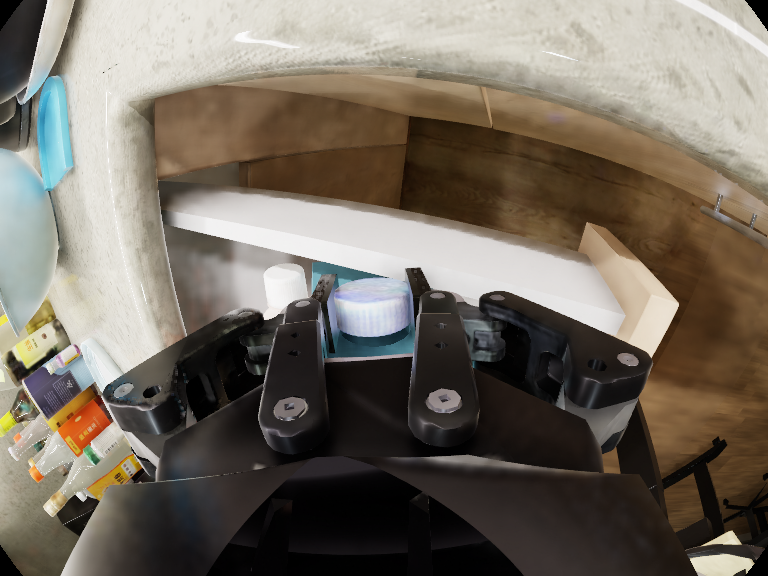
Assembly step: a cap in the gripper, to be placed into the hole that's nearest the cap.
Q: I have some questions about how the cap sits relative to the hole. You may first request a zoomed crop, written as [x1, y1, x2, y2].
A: [300, 270, 430, 400]
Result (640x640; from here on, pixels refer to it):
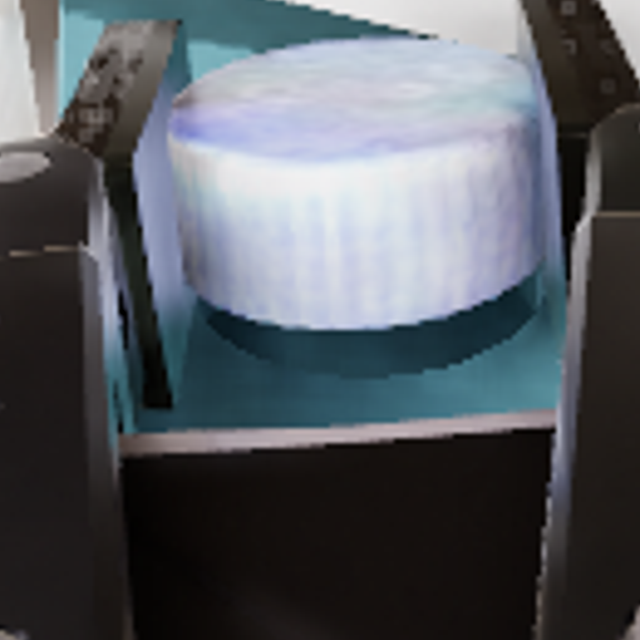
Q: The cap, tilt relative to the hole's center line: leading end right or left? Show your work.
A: Leading end at (364, 243)
10 mm back along its center line: (355, 137)
If it were straight, that would be at (362, 143)
The difference has a component of 6.0 px left
At about 11.8 px/mm, that's 6.0 / 11.8 = 0.5 mm
Its rear end leans asin(0.5 / 10) = 3° that way, so its leading end points right
So: Right
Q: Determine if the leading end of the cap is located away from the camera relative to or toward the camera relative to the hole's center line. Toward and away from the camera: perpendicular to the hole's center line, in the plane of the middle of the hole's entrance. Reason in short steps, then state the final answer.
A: Leading end at (364, 243), hole at (369, 269)
Gap along the axis ≈ 9.4 mm
Pushed straight in, it lands at (367, 331)
Its miss has a component of 61.6 px toward the camera
Scale that way ≈ 6.01 px/mm
Offset = 61.6 / 6.01 = 10.2 mm
So: Toward
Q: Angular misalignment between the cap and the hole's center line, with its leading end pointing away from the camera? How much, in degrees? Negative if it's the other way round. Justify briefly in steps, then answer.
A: If it were straight, the cap would be seen about 58° from end-on
It's seen about 65° from end-on
Its rear end leans 65 - 58 = 7° away from the camera, so its leading end points toward the camera
So: -7
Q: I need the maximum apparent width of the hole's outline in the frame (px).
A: 357 px
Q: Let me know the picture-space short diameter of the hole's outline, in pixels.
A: 196 px
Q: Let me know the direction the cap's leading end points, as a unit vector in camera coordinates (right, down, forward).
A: [0.06, 0.94, 0.33]
